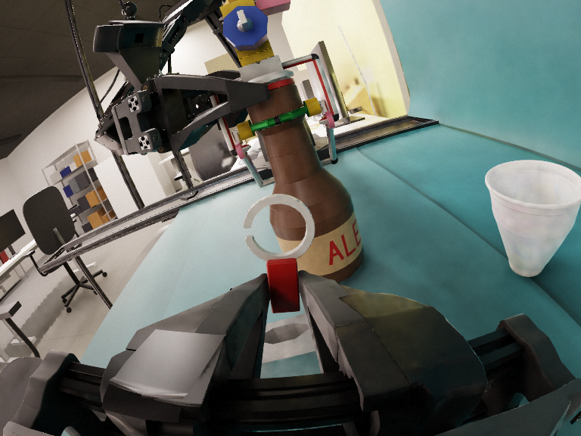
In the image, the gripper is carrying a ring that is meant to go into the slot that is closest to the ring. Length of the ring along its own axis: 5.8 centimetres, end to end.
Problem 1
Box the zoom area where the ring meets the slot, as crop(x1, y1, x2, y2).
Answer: crop(160, 150, 370, 360)
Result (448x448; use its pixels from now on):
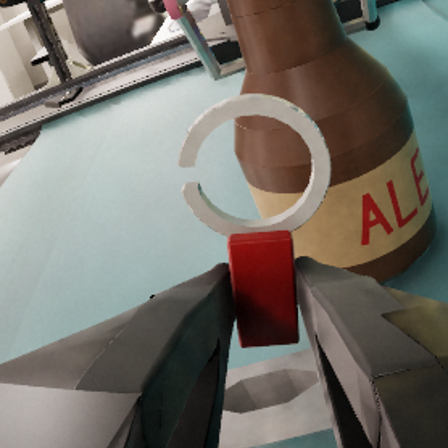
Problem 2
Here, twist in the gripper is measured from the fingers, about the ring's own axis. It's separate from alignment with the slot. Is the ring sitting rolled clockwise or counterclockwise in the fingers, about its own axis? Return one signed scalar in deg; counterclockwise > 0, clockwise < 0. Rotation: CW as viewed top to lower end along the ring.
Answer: -0.5
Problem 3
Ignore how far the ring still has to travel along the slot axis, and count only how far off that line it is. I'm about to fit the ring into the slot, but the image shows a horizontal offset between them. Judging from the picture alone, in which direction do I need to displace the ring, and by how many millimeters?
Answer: Left, 8 mm.
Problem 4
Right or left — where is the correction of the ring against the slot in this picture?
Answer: Left
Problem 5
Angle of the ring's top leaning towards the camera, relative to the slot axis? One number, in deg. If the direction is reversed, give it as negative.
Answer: -1.6
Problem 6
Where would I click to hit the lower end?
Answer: (269, 334)
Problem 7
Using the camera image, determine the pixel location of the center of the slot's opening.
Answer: (263, 390)
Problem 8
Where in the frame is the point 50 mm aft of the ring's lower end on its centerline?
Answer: (251, 133)
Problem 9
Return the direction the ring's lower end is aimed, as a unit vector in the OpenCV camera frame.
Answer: [0.07, 0.95, 0.31]
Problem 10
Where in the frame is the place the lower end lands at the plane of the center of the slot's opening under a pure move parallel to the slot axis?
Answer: (293, 383)
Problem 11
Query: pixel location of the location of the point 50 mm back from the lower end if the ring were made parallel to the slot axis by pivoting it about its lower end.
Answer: (186, 155)
